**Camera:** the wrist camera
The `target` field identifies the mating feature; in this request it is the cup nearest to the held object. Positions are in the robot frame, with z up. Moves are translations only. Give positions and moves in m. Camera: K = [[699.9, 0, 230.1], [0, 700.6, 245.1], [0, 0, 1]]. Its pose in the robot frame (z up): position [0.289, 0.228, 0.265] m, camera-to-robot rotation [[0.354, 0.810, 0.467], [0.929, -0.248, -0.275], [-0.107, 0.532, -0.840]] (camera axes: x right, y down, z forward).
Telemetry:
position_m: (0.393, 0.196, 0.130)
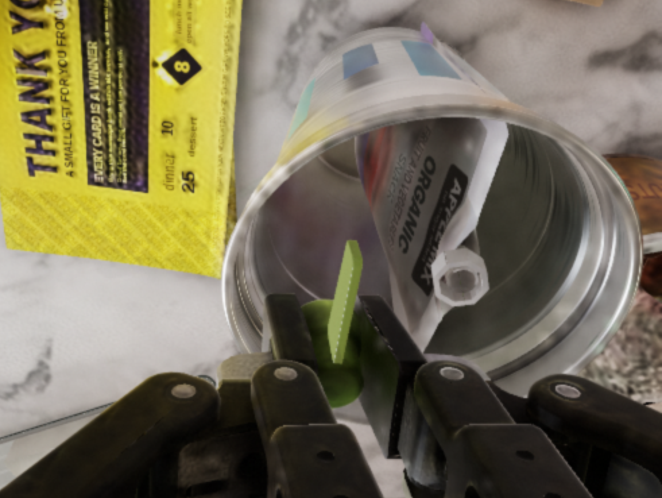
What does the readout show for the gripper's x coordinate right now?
0.393 m
